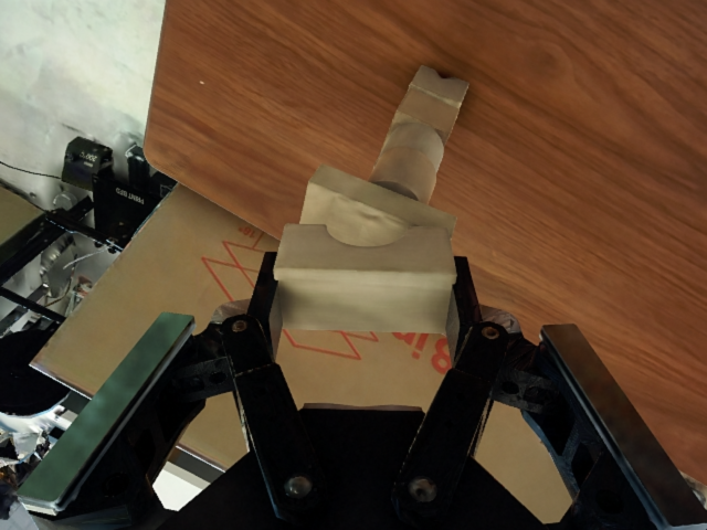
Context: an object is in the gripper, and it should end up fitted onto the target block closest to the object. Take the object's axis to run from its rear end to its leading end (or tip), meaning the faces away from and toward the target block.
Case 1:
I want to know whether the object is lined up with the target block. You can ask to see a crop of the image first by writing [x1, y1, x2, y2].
[240, 100, 530, 390]
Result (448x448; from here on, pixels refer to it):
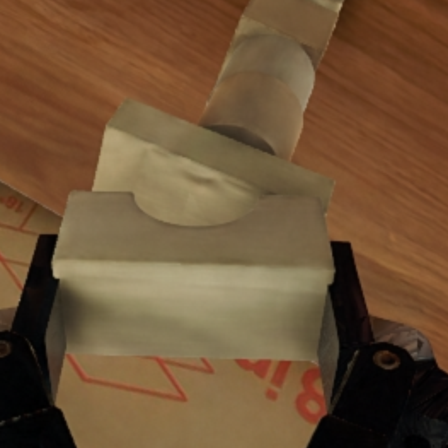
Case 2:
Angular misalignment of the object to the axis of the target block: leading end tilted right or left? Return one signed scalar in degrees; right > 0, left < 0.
-14
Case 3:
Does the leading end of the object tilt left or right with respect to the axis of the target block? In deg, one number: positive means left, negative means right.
14
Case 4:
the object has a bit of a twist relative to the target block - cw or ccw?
ccw
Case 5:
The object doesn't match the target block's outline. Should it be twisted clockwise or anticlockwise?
clockwise
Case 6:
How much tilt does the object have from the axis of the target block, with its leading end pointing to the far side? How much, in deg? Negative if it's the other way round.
9
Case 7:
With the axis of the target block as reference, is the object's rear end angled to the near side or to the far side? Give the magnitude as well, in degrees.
near side, 9°
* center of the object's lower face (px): (194, 238)
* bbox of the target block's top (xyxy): [87, 124, 328, 290]
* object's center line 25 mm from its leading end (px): (192, 304)
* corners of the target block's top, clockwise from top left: (104, 124), (328, 213), (289, 290), (87, 206)
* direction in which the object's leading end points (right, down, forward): [0.04, -0.61, 0.79]
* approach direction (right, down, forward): [0.31, -0.63, 0.71]
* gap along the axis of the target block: 11.6 mm
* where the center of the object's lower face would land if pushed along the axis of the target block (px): (207, 211)
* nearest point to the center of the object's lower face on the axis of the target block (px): (187, 237)
